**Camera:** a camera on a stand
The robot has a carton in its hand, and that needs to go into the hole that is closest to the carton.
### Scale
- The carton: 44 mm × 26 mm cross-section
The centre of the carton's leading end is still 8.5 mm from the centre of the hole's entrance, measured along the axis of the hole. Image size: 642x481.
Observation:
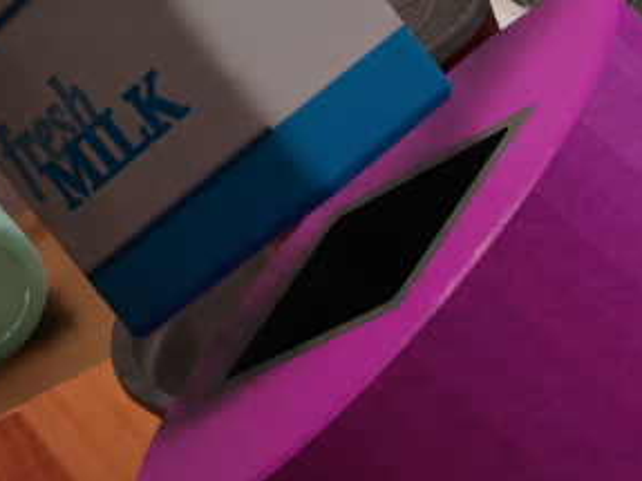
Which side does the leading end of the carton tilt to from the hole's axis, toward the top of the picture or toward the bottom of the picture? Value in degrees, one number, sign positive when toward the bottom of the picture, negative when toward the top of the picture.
11

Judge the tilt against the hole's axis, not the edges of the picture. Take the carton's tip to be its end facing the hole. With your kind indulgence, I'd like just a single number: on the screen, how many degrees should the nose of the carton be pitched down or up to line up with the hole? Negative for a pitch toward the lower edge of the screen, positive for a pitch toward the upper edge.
+11°

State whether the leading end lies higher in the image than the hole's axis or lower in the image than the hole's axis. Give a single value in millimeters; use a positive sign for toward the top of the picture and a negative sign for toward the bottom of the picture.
-2.0

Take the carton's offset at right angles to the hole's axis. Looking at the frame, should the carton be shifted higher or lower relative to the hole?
Higher

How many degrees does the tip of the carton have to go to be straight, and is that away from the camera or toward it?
10°, away from the camera

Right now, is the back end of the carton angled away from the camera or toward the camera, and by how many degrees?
Away from the camera, 10 degrees

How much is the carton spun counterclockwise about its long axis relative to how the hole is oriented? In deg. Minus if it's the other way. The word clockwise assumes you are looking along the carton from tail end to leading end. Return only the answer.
13

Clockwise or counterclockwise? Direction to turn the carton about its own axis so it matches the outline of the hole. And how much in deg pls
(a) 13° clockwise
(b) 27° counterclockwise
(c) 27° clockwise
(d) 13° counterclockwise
a

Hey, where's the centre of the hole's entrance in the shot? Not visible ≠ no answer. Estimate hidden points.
[362, 257]

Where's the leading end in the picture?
[295, 221]

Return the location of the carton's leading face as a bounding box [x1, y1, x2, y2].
[134, 88, 463, 348]

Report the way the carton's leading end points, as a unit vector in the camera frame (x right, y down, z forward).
[0.62, 0.78, 0.07]

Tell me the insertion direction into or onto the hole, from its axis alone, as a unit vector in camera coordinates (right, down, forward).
[0.75, 0.62, 0.23]

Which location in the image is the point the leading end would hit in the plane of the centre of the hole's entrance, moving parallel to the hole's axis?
[349, 268]

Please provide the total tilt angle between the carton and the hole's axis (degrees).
14
